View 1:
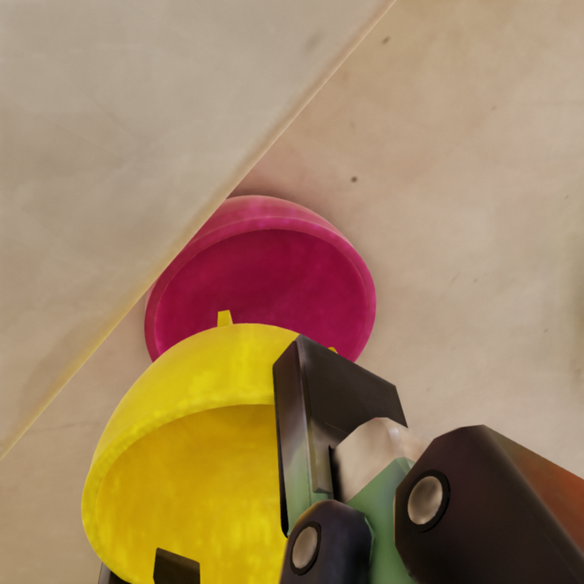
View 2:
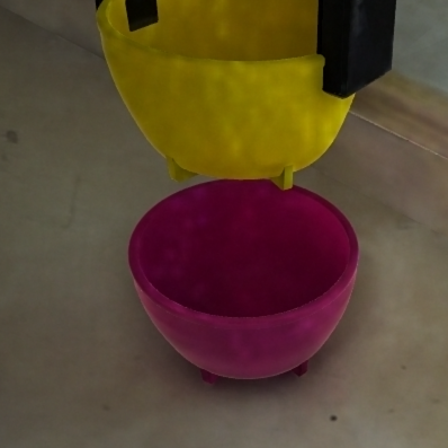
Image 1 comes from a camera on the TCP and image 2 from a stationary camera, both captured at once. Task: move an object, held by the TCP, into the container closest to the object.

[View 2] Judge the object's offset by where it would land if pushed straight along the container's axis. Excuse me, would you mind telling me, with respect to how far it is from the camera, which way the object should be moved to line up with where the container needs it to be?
Nearer the camera
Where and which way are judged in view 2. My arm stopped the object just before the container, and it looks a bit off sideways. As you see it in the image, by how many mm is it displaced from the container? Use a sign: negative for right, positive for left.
-1 mm
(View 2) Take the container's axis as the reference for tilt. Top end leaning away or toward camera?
away
